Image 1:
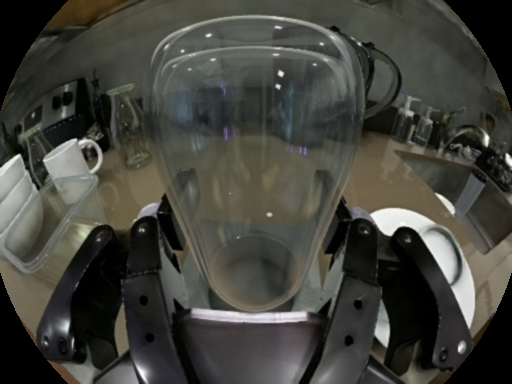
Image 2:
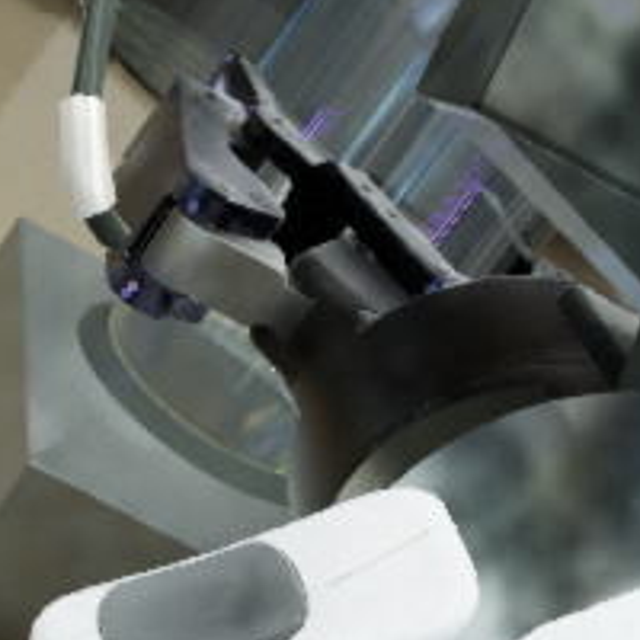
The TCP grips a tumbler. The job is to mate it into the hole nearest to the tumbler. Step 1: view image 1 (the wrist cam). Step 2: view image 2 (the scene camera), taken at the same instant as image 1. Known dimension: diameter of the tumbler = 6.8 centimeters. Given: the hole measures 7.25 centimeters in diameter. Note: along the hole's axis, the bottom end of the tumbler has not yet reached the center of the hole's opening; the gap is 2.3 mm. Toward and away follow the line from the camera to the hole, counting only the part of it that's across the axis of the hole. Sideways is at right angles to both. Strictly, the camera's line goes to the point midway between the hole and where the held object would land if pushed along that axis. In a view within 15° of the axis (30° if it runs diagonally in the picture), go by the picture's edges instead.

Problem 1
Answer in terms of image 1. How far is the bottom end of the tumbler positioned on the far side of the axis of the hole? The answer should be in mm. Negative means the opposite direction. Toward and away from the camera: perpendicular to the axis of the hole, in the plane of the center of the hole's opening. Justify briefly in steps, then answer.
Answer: Image 1: lower end at [255, 268], hole at [250, 276]
Image 2: lower end at [220, 388], hole at [207, 401]
Let g be the gap along the axis, d the offset away from image 1's camera, and s the offset to the right in image 1
s ≈ 3.1 mm
In image 1 it looks 5.0 mm out along the axis: 0.43 g + 0.9 d - 0.02 s = 5.0
In image 2 it looks 4.2 mm out along the axis: 0.93 g + 0.33 d + 0.17 s = 4.2
Solving: g = 2.4 mm, d = 4.5 mm
Answer: 4.5
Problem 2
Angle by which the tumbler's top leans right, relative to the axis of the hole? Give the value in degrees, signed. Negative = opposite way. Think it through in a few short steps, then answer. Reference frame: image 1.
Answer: Lower end at [255, 268]
50 mm back along its center line: [254, 220]
If it were straight, that would be at [256, 220]
The difference has a component of 1.3 px left
At about 2.07 px/mm, that's 1.3 / 2.07 = 0.6 mm
Its top leans asin(0.6 / 50) = 1° that way, so its lower end points right
Answer: -1
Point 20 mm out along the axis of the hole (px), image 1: [250, 262]
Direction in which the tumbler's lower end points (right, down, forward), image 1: [0.00, 0.78, 0.63]
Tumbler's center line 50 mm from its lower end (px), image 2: [339, 224]
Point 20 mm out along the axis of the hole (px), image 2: [255, 337]
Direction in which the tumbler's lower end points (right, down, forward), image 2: [-0.50, 0.76, 0.41]
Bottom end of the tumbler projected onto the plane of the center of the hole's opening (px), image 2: [214, 396]
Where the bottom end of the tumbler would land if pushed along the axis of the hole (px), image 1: [255, 270]
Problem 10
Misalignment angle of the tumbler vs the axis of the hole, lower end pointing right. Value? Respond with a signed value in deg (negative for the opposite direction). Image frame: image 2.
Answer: 0
